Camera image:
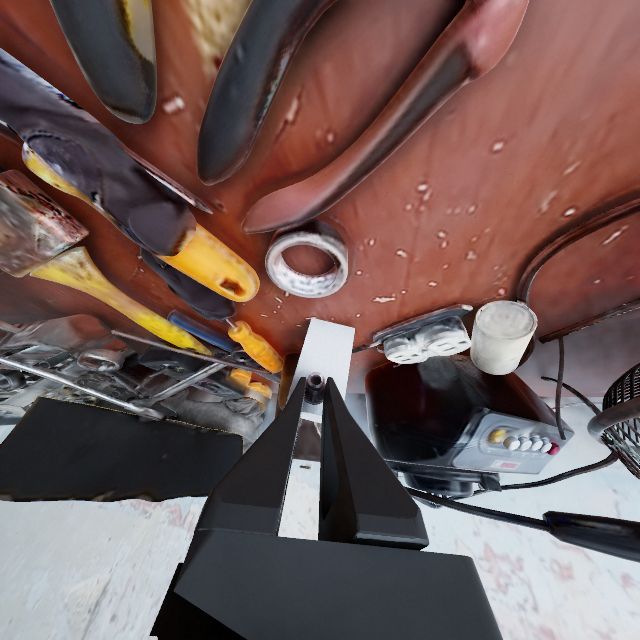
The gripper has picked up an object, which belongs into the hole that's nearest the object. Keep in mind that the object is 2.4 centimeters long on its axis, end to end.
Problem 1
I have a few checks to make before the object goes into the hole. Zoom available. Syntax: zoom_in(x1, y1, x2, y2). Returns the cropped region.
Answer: zoom_in(250, 340, 350, 440)
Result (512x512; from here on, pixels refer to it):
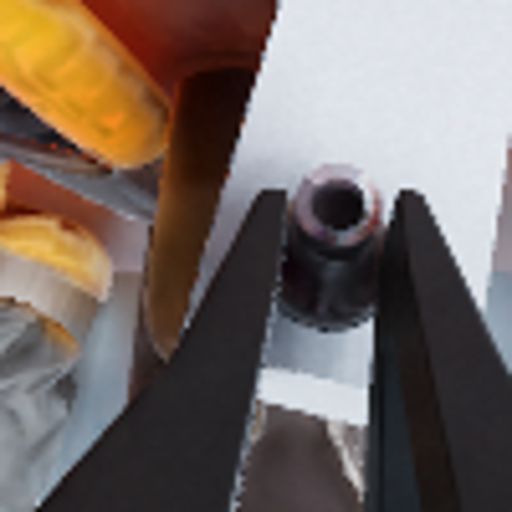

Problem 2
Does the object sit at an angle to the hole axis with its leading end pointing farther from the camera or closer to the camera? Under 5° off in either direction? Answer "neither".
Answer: neither

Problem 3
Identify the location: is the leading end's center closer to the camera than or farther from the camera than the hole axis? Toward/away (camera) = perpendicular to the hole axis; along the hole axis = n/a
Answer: Closer

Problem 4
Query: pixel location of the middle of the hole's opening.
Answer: (327,262)

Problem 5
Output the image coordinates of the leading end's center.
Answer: (327,269)

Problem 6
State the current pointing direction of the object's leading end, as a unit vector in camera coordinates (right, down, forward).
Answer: [-0.10, 0.58, 0.81]

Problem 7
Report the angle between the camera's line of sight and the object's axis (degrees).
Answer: 17.1

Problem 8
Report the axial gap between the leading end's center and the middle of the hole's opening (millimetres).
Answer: 3.2

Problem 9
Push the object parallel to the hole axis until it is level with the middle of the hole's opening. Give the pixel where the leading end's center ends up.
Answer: (325,275)

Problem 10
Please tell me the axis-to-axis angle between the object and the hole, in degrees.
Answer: 2.0
